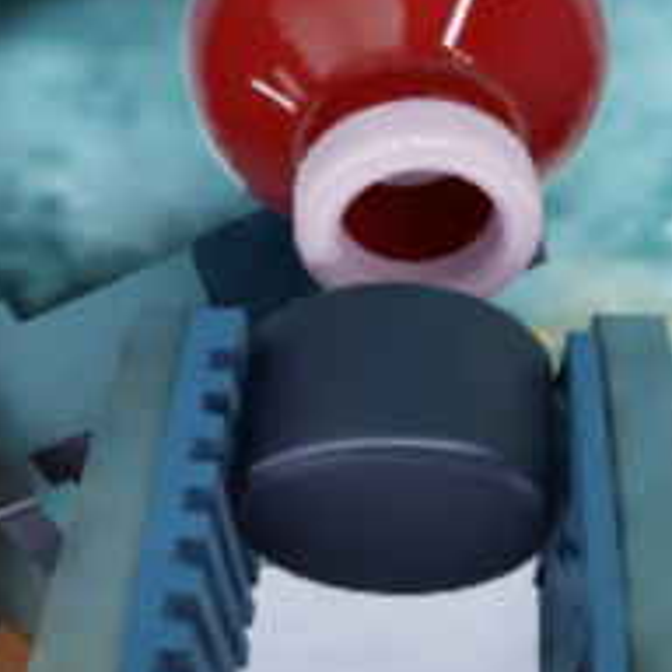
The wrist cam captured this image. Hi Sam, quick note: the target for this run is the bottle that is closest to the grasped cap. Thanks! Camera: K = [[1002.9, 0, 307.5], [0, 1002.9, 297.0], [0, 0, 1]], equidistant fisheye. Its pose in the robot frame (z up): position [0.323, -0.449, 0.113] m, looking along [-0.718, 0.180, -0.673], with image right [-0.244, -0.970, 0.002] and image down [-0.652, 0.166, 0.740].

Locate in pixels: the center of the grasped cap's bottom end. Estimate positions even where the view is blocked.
(398, 383)

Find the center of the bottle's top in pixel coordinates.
(419, 239)

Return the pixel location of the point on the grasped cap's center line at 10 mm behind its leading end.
(392, 488)

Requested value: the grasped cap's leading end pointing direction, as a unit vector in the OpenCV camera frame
[0.09, -0.76, 0.65]

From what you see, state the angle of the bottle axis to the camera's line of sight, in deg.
45

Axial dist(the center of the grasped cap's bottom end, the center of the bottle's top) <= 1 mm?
no

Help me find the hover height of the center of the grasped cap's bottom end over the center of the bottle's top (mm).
11

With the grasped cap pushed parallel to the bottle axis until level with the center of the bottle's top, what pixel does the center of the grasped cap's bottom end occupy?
(390, 284)

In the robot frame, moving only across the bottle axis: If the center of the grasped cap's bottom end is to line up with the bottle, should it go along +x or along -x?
+x

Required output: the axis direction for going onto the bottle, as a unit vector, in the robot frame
[0.00, 0.00, -1.00]

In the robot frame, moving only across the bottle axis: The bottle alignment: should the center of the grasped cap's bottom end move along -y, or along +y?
-y

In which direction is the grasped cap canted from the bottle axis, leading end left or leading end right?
right

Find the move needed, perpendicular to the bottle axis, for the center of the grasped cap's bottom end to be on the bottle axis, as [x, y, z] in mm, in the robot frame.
[5.0, -3.5, 0.0]

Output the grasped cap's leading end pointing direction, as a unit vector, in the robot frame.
[0.00, -0.10, -0.99]

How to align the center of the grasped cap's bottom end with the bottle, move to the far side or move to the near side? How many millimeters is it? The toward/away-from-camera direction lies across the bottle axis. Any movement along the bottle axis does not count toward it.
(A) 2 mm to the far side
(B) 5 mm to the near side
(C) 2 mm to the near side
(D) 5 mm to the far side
B

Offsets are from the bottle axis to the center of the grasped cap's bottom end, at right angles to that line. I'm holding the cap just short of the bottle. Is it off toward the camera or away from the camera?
It's off away from the camera.
